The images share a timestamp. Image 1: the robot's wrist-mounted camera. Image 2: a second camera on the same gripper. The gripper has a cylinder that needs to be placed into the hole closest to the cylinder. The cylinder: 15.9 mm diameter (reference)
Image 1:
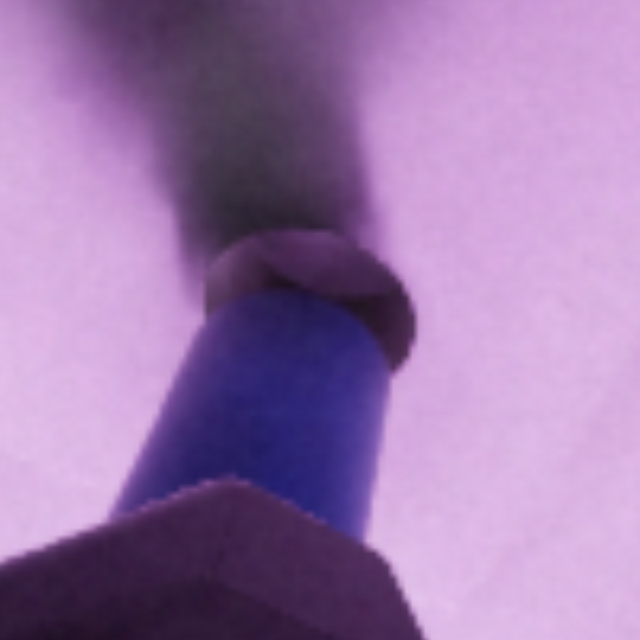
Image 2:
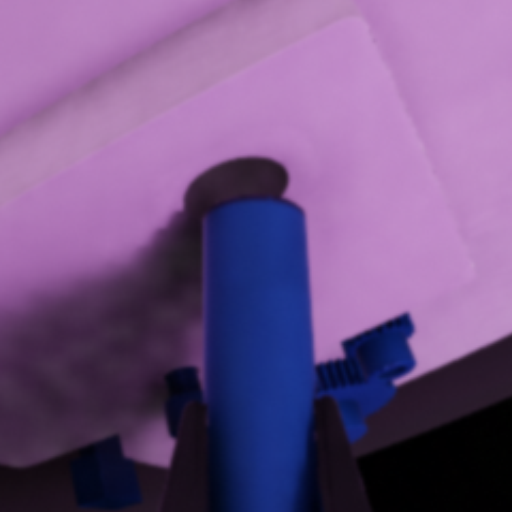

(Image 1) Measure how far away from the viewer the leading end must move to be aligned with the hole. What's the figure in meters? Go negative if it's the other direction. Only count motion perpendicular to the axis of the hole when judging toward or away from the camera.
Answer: -0.0016
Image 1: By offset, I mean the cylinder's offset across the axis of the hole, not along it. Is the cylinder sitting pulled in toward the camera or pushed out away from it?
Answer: Pushed out away from the camera, 1.6 mm.
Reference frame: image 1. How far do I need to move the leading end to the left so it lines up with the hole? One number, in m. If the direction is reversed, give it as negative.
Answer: -0.0001
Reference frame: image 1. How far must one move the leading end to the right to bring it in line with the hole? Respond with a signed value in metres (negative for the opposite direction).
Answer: 0.0001
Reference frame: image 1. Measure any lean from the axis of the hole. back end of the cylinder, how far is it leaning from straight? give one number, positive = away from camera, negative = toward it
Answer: -15°
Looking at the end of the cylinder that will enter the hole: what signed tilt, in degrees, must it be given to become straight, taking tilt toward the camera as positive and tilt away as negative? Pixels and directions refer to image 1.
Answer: 15°
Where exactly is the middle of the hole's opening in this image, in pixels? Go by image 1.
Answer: (307, 318)
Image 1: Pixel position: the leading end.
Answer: (287, 378)
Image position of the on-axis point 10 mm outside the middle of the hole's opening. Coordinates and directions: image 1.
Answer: (280, 402)
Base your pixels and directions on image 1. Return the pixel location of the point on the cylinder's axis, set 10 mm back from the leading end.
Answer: (267, 442)
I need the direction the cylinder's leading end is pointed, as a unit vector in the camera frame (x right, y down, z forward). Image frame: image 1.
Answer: [0.18, -0.21, 0.96]
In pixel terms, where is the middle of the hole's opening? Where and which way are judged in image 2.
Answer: (237, 192)
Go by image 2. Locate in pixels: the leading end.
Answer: (254, 216)
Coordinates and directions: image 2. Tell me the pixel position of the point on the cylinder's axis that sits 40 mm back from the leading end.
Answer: (263, 478)
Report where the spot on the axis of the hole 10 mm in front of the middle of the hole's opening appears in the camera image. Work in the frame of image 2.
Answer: (253, 244)
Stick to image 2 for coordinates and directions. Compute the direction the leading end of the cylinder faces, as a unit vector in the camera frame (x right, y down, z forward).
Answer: [-0.05, -0.88, 0.48]
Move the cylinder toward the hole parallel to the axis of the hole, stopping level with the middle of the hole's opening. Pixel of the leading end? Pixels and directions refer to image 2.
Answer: (245, 187)
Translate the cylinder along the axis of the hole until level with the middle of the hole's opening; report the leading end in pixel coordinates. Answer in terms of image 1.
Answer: (302, 331)
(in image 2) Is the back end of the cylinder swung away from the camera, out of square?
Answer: Yes
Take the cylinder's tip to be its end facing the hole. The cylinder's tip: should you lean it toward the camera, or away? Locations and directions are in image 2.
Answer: away
